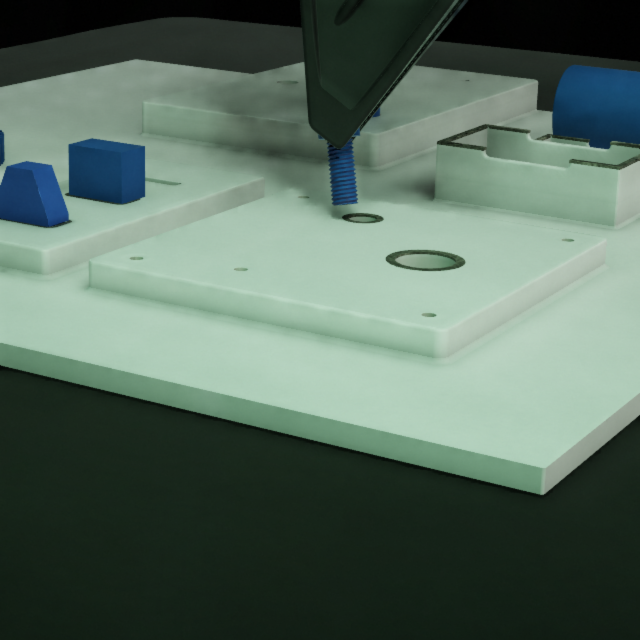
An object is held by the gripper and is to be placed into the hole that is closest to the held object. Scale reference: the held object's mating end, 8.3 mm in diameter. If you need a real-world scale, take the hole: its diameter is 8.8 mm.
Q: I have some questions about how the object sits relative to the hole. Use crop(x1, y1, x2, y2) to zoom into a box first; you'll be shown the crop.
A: crop(290, 140, 400, 250)
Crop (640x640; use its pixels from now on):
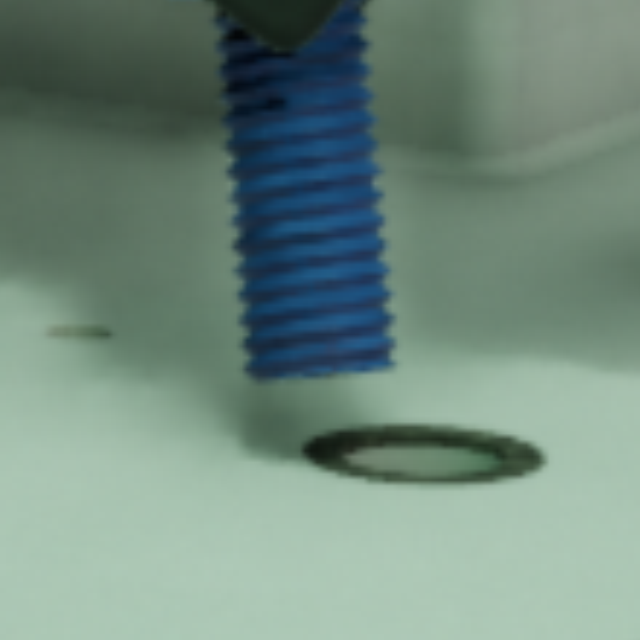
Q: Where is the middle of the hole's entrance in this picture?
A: (424, 454)
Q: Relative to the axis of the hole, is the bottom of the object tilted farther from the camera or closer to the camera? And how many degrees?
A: 14° closer
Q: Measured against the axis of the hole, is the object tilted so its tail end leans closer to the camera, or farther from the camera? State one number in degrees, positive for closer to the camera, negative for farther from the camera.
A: -14
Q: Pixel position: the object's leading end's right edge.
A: (400, 368)
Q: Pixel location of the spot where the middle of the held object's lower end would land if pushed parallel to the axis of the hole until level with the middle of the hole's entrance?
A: (319, 458)
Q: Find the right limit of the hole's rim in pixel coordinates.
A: (509, 457)
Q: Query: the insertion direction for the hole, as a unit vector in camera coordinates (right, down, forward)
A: [-0.03, 0.95, 0.30]
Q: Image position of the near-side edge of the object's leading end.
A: (318, 376)
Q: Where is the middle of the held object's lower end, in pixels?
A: (321, 376)
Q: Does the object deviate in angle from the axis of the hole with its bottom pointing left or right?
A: right
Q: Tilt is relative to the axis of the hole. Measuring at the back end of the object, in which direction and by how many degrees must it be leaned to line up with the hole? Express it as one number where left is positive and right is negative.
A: -8°
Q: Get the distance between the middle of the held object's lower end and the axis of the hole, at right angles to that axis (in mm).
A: 6
